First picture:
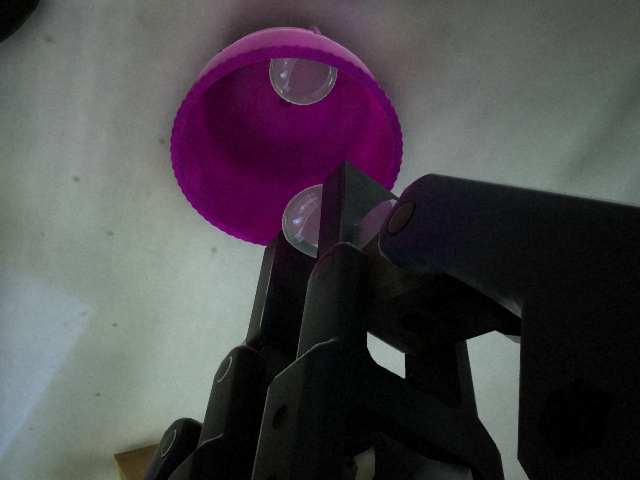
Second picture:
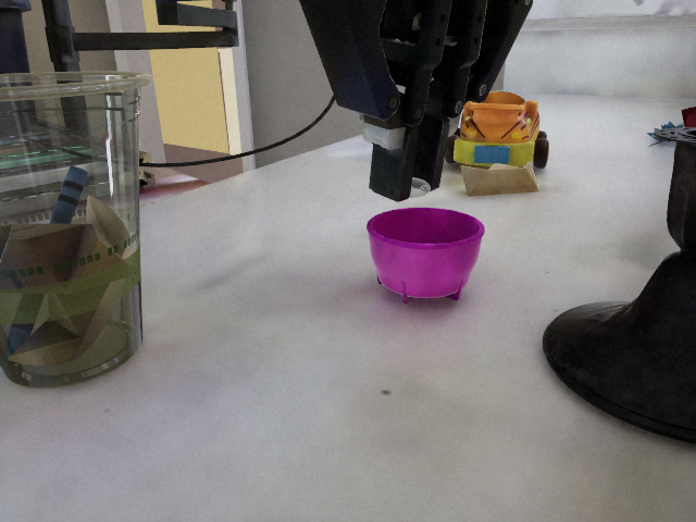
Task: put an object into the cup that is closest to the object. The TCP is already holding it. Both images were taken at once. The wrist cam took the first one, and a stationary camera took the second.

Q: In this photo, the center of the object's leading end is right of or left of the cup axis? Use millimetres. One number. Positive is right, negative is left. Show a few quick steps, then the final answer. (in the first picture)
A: Leading end at (324, 216), cup at (288, 161)
Gap along the axis ≈ 14.1 mm
Pushed straight in, it lands at (321, 183)
Its miss has a component of 31.3 px right
Scale that way ≈ 3.84 px/mm
Offset = 31.3 / 3.84 = 8.2 mm
Answer: 8.2
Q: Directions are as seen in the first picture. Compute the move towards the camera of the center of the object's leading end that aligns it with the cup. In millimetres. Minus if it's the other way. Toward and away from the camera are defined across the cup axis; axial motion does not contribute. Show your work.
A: The first picture: leading end at (324, 216), cup at (288, 161)
The second picture: leading end at (409, 193), cup at (424, 224)
Let g be the gap along the axis, d the offset away from the first picture's camera, and s the offset to the right in the first picture
s ≈ 8.1 mm
In the first picture it looks 13.6 mm out along the axis: 0.54 g + 0.84 d - 0.04 s = 13.6
In the second picture it looks 15.6 mm out along the axis: 0.95 g + 0.32 d - 0.02 s = 15.6
Solving: g = 14.1 mm, d = 7.5 mm
Answer: 7.5
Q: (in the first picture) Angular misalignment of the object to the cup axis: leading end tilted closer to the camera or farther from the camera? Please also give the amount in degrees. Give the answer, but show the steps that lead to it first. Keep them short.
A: If it were straight, the object would be seen about 38° from end-on
It's seen about 38° from end-on
Its rear end leans 38 - 38 = 0°
Answer: 0°
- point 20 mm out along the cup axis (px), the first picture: (290, 209)
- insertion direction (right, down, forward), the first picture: [-0.06, -0.65, 0.76]
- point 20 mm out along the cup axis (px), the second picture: (426, 185)
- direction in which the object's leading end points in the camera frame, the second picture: [0.01, 0.92, 0.39]
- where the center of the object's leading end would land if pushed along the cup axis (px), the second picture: (408, 219)
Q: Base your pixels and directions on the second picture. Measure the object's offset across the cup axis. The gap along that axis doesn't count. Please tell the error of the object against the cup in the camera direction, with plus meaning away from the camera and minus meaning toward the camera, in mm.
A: +7.2 mm
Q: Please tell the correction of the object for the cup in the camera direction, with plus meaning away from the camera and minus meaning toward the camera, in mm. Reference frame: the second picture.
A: -7.2 mm
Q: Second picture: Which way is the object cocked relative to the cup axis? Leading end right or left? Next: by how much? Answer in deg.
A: 0°
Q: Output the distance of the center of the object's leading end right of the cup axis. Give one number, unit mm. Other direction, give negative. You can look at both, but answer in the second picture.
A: -8.4
